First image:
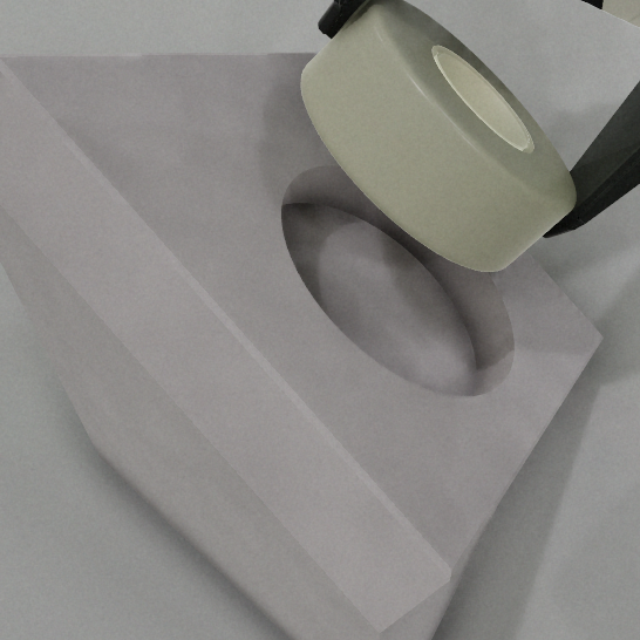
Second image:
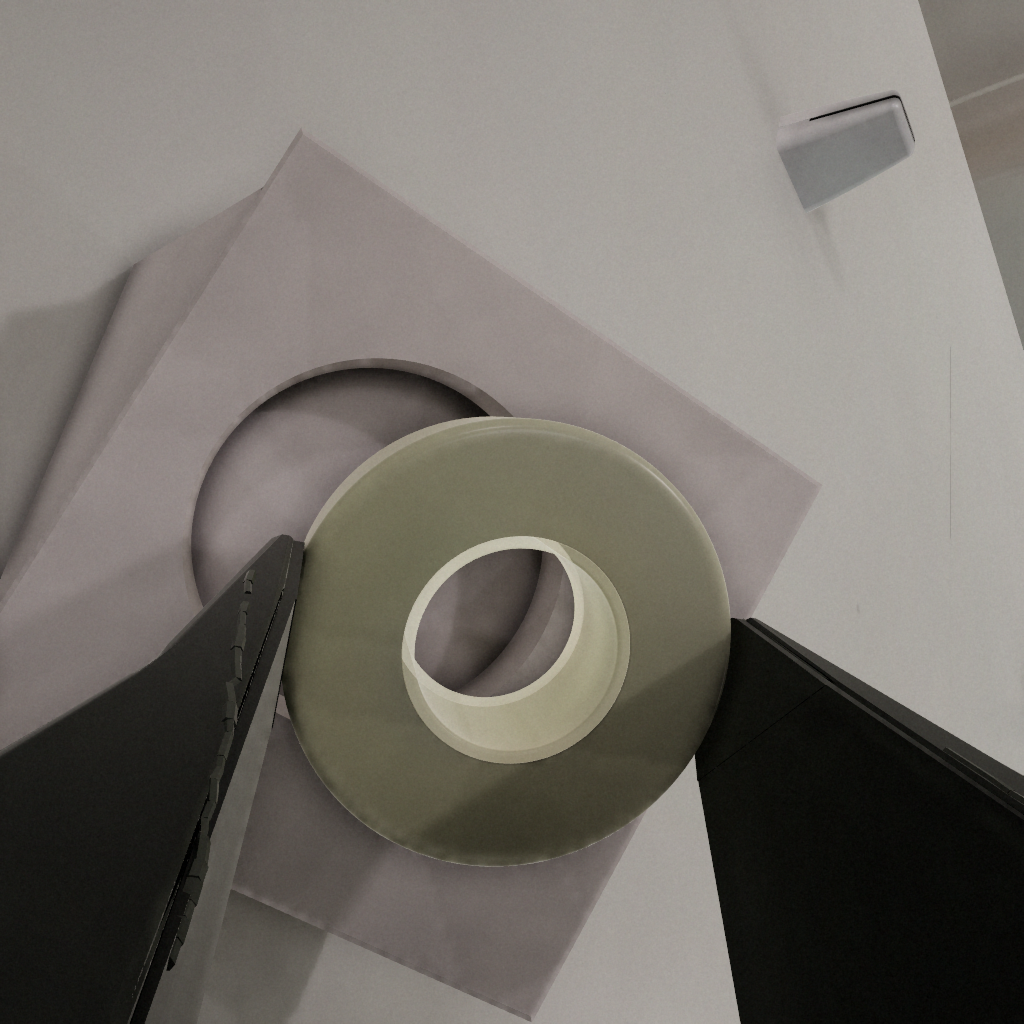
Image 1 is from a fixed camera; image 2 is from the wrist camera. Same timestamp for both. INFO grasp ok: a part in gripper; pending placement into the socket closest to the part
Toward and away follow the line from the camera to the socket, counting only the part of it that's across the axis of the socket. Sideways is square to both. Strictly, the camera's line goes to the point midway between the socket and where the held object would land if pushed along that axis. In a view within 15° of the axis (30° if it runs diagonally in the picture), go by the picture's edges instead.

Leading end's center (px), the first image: [411, 168]
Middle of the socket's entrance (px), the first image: [409, 274]
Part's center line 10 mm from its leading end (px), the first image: [451, 130]
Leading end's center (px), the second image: [489, 611]
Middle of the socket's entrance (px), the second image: [384, 549]
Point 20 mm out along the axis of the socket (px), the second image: [403, 564]
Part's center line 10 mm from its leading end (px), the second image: [504, 632]
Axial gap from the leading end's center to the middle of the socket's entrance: 14 mm
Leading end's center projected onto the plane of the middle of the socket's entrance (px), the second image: [466, 596]
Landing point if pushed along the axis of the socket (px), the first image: [360, 219]
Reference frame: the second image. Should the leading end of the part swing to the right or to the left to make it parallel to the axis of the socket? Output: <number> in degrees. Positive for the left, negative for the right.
3
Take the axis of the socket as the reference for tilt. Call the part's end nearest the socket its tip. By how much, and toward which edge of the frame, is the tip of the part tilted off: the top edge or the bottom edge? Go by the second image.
4° toward the top edge
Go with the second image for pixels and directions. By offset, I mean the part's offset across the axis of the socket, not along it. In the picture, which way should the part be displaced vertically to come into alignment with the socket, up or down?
Up
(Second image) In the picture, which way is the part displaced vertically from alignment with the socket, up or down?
Down
